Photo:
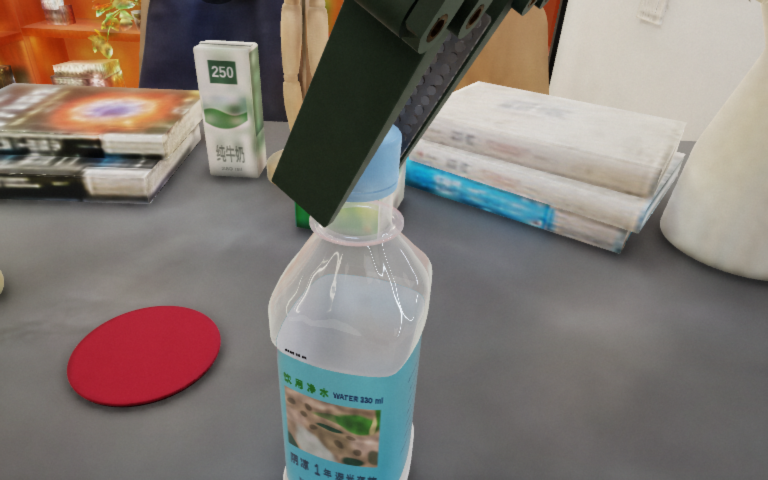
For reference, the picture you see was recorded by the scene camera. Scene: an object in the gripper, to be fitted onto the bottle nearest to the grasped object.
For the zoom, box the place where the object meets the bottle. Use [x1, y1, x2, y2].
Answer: [270, 110, 450, 290]
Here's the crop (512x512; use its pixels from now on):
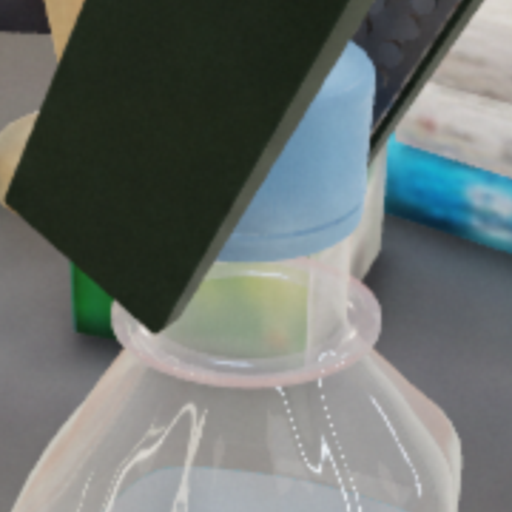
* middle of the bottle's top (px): (247, 307)
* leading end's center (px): (233, 201)
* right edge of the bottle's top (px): (381, 310)
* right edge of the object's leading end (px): (362, 209)
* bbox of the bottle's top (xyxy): [111, 247, 381, 378]
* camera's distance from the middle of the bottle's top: 18.4 cm
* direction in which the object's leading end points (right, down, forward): [-0.09, 0.84, 0.54]
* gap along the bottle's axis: 13.9 mm
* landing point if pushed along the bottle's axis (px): (231, 302)
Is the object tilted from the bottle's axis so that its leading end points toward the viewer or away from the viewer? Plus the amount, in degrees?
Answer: 1° away
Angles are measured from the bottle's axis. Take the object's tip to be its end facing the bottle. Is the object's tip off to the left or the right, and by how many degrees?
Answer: The left, 2°
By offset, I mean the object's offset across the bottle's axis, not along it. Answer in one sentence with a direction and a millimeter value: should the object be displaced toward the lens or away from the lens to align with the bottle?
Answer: It should be displaced 1.2 mm toward the lens.
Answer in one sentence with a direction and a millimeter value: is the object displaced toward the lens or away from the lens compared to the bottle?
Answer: It is displaced 1.2 mm away from the lens.
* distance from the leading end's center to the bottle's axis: 2.3 mm
